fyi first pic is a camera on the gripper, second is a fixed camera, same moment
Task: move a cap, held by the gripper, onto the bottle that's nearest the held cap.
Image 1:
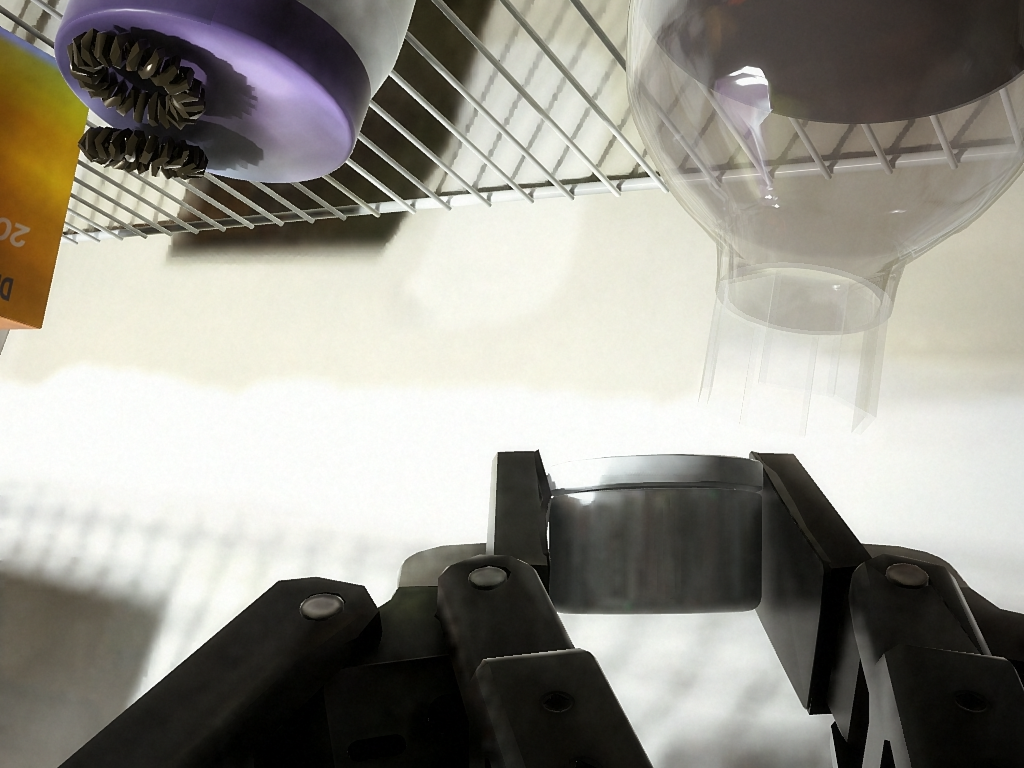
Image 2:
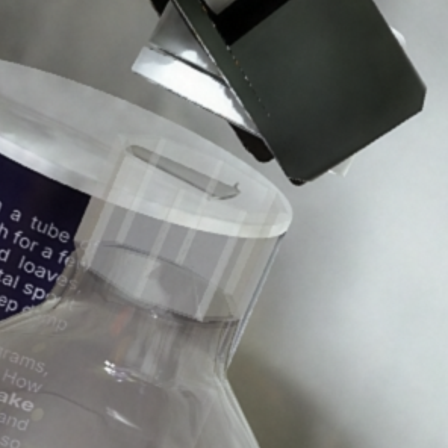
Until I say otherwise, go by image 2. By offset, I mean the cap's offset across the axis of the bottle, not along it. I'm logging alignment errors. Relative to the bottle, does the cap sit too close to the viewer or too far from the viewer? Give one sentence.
It sits too close to the viewer.
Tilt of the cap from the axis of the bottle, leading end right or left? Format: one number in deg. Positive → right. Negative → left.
-3.7
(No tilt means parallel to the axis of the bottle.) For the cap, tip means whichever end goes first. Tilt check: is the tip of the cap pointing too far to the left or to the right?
left
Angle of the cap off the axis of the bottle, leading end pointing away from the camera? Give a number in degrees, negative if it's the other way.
-14.0
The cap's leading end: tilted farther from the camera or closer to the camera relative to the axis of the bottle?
Closer
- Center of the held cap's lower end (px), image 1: [653, 466]
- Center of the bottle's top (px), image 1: [782, 412]
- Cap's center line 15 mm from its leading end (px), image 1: [657, 571]
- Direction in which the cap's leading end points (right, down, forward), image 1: [-0.01, -0.98, 0.19]
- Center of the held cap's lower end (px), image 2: [237, 125]
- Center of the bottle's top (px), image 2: [203, 172]
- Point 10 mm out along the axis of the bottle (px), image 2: [229, 108]
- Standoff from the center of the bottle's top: 12 mm
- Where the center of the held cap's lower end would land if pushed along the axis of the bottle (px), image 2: [203, 207]
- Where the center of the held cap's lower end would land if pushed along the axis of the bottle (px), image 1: [668, 387]
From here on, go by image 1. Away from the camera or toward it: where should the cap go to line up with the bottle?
Away from it
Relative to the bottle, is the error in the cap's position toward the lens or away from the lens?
Toward the lens
